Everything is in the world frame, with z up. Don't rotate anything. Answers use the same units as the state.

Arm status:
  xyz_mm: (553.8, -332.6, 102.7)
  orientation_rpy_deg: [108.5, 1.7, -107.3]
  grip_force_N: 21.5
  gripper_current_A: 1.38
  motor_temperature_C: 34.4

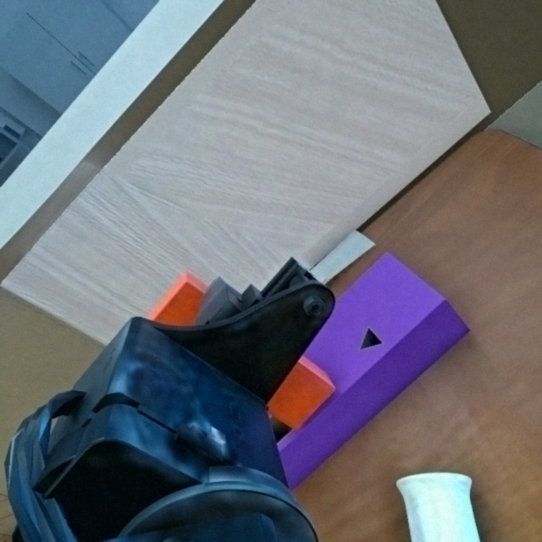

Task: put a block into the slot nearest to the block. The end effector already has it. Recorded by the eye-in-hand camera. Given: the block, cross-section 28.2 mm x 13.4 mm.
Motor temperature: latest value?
34.4 C
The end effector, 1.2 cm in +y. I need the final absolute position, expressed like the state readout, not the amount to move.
(553.8, -320.6, 102.7)
